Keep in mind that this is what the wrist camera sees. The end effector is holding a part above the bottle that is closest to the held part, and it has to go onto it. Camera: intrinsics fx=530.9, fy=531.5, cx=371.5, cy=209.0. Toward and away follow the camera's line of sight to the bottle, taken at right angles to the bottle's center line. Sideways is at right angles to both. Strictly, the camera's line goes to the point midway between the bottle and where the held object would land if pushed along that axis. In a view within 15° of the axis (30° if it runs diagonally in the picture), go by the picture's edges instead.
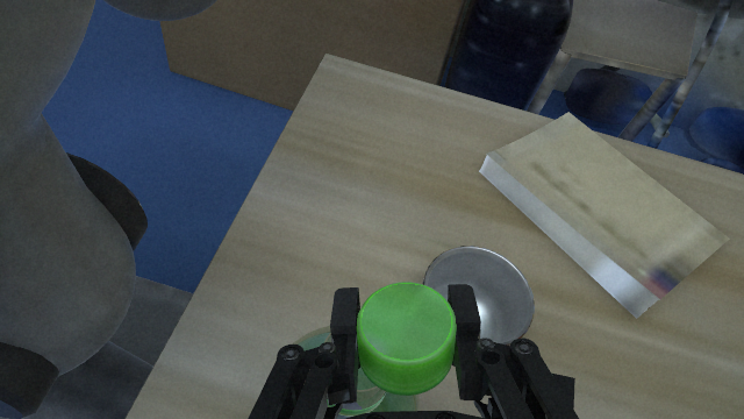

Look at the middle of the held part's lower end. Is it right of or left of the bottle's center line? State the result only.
right

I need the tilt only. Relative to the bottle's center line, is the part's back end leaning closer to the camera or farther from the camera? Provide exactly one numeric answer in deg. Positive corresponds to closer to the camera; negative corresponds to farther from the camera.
-4

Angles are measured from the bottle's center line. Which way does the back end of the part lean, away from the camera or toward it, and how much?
Away from the camera, 4 degrees.

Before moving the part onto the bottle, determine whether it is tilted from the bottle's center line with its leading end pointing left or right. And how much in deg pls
right, 14°
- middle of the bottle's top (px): [359, 356]
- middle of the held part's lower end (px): [405, 350]
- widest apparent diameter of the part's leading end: 95 px
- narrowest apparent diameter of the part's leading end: 84 px
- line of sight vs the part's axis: 31°
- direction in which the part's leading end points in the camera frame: [0.06, 0.71, 0.70]
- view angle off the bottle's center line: 22°
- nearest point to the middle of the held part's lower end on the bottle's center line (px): [362, 348]
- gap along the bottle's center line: 6.7 mm
